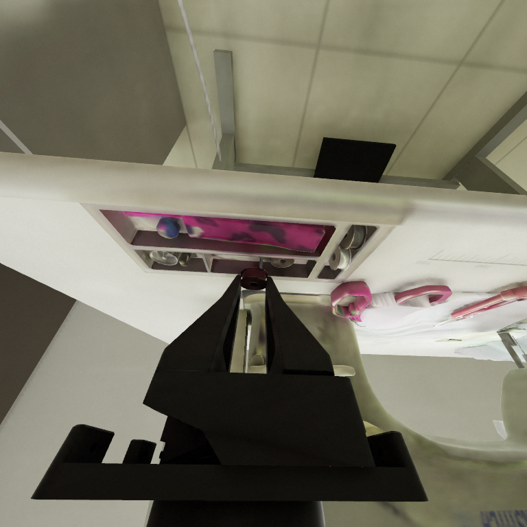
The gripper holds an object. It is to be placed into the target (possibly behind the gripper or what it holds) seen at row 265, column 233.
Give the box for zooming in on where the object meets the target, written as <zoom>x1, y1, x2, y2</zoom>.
<zoom>130, 160, 320, 350</zoom>
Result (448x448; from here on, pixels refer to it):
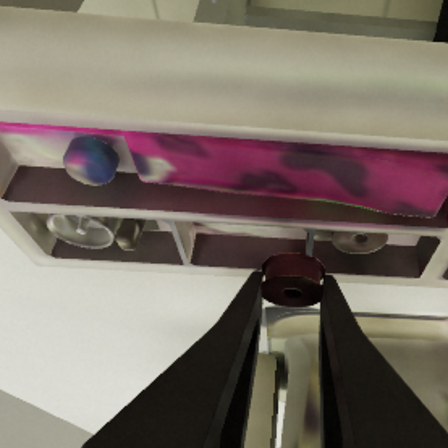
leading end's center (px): [293, 269]
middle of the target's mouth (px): [245, 248]
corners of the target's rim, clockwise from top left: [173, 220], [309, 228], [305, 272], [189, 265]
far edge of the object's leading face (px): [290, 284]
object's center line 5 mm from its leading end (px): [292, 283]
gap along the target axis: 13 mm
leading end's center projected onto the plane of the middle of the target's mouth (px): [295, 236]

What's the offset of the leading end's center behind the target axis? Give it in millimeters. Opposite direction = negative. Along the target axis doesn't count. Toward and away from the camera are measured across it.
-11

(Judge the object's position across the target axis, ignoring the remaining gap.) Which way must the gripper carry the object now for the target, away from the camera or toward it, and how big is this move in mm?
Away from the camera, 11 mm.
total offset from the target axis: 20 mm
